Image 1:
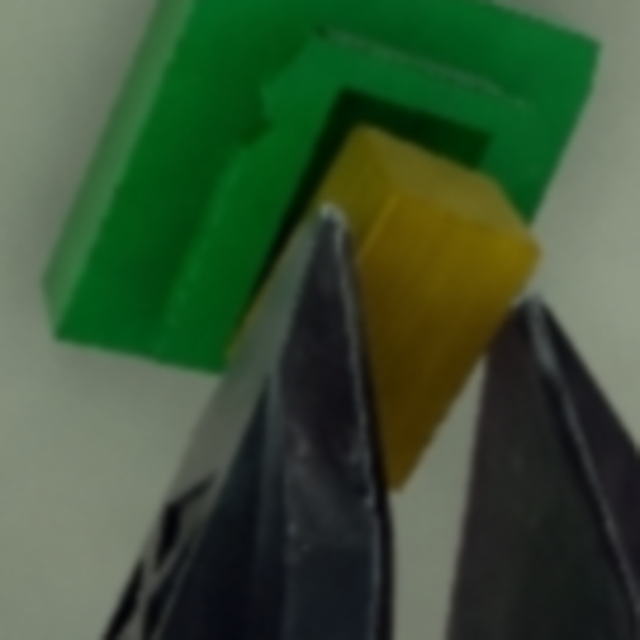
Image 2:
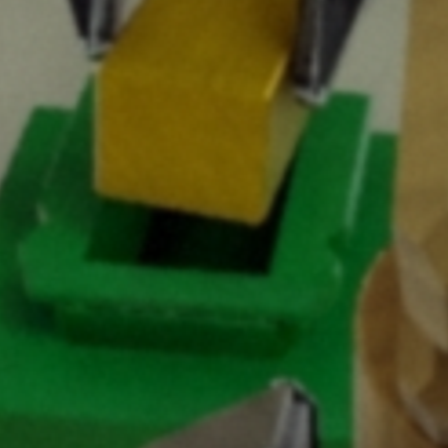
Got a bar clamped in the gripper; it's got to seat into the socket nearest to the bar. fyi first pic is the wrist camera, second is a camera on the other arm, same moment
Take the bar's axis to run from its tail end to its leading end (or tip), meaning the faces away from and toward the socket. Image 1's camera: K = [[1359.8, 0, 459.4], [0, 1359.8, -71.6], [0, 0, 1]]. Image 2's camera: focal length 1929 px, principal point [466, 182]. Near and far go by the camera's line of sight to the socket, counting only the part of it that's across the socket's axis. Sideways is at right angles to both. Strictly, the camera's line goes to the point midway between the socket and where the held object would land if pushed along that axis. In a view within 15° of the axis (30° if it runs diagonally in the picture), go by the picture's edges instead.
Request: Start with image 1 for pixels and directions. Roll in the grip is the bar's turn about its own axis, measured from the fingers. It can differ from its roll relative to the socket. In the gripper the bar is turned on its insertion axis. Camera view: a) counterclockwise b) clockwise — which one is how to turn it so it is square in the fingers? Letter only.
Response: a

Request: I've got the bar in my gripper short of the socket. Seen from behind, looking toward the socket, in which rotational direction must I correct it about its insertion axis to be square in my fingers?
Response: Counter-clockwise

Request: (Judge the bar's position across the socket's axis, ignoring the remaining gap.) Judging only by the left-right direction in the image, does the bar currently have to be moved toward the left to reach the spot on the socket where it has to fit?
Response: No

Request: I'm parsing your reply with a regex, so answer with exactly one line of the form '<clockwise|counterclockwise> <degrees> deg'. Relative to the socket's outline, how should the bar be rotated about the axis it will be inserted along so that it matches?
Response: counterclockwise 5.0 deg

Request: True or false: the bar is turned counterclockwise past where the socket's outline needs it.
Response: False

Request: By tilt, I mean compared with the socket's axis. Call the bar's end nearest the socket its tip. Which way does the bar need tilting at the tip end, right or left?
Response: Left

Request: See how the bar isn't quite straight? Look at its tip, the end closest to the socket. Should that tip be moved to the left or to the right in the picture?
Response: Left

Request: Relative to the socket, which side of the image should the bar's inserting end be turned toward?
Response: Left
